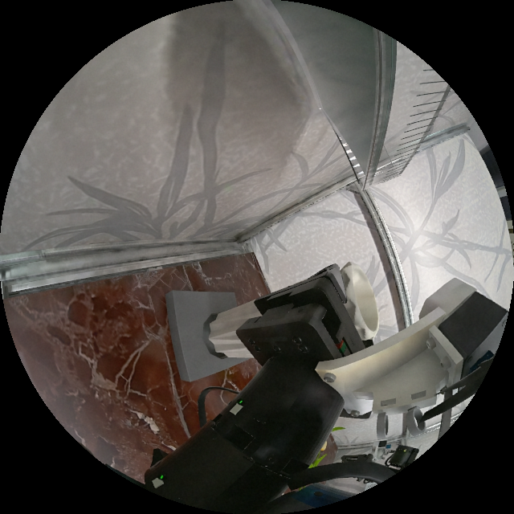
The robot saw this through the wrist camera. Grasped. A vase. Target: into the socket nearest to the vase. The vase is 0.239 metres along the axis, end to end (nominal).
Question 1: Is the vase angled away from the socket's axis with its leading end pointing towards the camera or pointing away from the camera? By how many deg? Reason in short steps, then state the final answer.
If it were straight, the vase would be seen about 44° from end-on
It's seen about 29° from end-on
Its tail end leans 44 - 29 = 15° towards the camera, so its leading end points away from the camera
Answer: Away, 15°

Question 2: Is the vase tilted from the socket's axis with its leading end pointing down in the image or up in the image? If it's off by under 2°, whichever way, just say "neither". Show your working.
Leading end at x=228, y=334
50 mm back along its center line: x=244, y=331
If it were straight, that would be at x=250, y=330
The difference has a component of 0.2 px down in the image
At about 0.62 px/mm, that's 0.2 / 0.62 = 0.3 mm
Its tail end leans asin(0.3 / 50) = 0° that way
Answer: neither
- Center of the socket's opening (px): x=222, y=335
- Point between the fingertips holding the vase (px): x=348, y=297
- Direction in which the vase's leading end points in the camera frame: [-0.61, 0.42, 0.67]
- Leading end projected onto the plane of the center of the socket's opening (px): x=223, y=335
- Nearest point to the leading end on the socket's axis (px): x=227, y=334
